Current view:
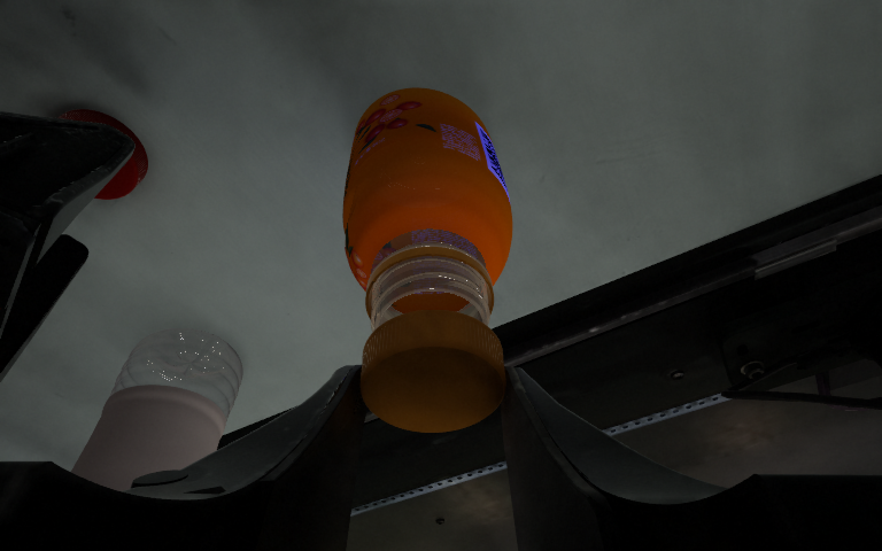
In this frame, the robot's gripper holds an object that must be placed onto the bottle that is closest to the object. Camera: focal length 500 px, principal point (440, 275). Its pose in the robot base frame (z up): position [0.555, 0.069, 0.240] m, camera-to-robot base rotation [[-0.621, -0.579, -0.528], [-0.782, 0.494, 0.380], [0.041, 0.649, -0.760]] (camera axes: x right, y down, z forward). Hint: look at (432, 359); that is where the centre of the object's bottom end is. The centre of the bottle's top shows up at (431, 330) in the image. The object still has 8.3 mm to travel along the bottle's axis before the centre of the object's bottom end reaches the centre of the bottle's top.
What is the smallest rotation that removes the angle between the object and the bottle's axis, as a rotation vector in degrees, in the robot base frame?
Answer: [1, -1, 0]
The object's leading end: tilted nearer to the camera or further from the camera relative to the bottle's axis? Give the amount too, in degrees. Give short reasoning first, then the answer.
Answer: If it were straight, the object would be seen about 50° from end-on
It's seen about 50° from end-on
Its back end leans 50 - 50 = 0°
Answer: 0°
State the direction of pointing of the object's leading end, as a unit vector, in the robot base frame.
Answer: [-0.02, -0.01, -1.00]
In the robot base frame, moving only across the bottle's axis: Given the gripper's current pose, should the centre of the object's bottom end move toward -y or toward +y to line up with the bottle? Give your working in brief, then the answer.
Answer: Move to the right ≈ -0.2 mm, along [-0.61, -0.79, 0.00]
Move further from the camera ≈ -3.1 mm, along [-0.79, 0.61, 0.00]
y: -0.2 × -0.79 + -3.1 × 0.61 = -1.7 mm
Answer: -y
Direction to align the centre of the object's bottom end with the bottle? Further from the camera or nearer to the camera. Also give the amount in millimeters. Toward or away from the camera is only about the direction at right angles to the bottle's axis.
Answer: 3.1 mm nearer
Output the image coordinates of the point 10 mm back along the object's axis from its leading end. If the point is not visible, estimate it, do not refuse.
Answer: (433, 388)
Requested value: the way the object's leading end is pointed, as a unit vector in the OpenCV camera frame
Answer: [-0.02, -0.65, 0.76]
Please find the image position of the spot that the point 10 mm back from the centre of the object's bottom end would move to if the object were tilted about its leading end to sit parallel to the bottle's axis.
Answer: (434, 388)
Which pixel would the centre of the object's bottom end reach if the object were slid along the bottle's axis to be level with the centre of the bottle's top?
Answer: (432, 337)
